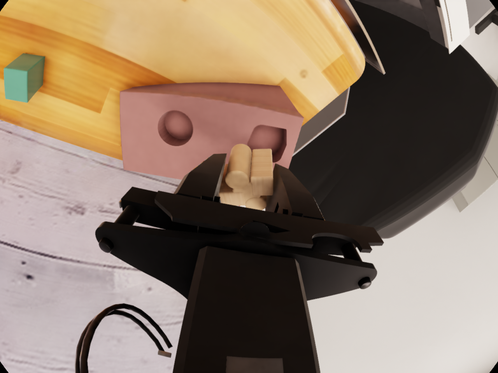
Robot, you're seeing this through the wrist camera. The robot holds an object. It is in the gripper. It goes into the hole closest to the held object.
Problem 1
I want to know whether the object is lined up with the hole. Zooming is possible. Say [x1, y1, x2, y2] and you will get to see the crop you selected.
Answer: [180, 110, 300, 230]
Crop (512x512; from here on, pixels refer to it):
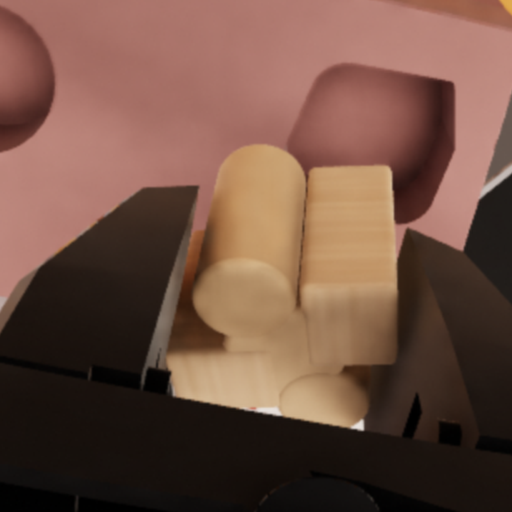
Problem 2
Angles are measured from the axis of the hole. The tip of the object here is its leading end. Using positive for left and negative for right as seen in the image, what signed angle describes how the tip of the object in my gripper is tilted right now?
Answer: -4°
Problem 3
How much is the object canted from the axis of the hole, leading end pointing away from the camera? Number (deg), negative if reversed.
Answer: -10
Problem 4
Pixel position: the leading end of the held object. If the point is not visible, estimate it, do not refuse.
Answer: (293, 227)
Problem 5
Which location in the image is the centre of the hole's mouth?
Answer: (370, 144)
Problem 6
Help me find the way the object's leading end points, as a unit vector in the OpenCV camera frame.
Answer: [0.06, -0.67, 0.74]
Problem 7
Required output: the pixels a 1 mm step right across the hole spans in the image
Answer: 5.7
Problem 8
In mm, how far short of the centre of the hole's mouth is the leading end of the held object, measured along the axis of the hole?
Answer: 31.2 mm
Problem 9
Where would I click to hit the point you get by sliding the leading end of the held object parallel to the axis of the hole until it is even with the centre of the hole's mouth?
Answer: (294, 149)
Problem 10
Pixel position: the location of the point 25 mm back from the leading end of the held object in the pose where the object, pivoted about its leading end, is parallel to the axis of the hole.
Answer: (291, 320)
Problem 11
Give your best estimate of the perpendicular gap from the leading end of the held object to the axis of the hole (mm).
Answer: 13.3 mm
